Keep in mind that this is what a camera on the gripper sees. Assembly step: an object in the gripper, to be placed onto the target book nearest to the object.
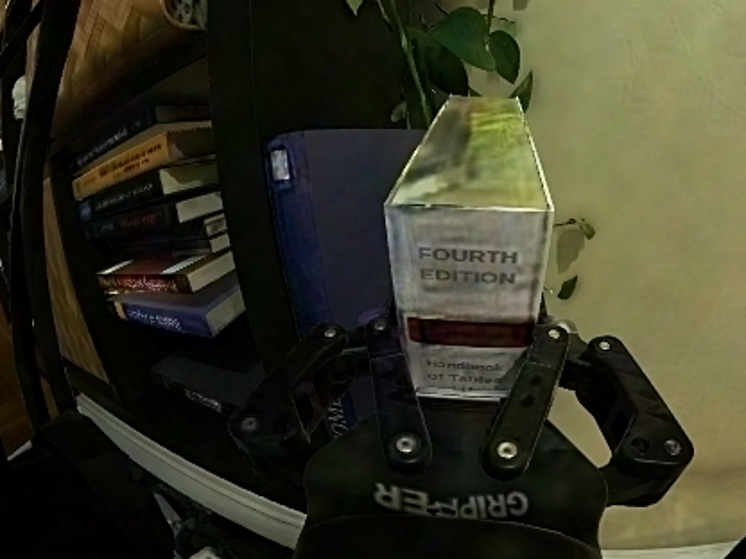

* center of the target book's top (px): x=406, y=296
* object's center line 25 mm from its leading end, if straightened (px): x=473, y=298
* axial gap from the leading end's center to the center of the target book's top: 36 mm
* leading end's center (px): x=437, y=296
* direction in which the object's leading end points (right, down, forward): [-0.99, -0.05, 0.10]

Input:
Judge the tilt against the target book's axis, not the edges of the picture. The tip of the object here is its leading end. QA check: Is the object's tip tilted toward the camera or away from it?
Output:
The tip is tilted 11° toward the camera.

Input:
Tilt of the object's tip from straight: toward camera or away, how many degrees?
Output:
Toward, 11°

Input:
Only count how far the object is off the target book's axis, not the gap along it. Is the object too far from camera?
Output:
No

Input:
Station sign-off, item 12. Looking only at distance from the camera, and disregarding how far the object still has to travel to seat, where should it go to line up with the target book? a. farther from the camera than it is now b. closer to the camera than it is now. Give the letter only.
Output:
a
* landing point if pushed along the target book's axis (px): x=390, y=294

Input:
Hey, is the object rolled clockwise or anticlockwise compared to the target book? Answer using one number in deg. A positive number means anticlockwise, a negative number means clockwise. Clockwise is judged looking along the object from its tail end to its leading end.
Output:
15

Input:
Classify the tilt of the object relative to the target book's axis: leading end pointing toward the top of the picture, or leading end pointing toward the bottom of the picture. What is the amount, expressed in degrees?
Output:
up, 1°
